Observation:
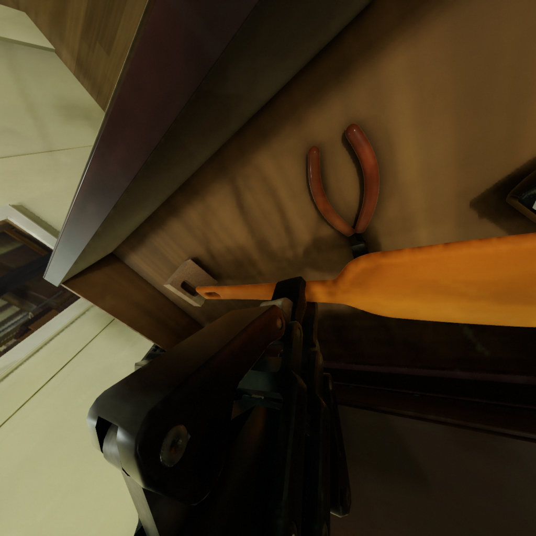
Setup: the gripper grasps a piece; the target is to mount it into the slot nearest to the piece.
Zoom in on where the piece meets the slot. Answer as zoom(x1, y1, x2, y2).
zoom(160, 230, 260, 330)
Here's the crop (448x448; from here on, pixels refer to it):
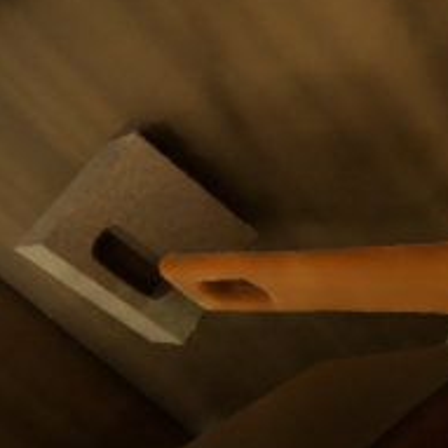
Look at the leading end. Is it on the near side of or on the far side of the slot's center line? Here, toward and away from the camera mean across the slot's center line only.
far side
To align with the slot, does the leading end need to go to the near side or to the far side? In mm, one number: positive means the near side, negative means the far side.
4
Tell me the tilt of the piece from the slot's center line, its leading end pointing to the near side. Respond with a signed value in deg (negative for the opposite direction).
4
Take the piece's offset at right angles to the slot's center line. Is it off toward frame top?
No
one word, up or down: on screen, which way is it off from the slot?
down
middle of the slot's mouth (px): (135, 263)
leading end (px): (186, 283)
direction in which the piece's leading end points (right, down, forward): [-0.77, 0.09, 0.64]
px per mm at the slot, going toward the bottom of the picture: 3.2
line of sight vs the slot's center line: 22 degrees
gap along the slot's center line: 26 mm
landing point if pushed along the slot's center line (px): (148, 284)
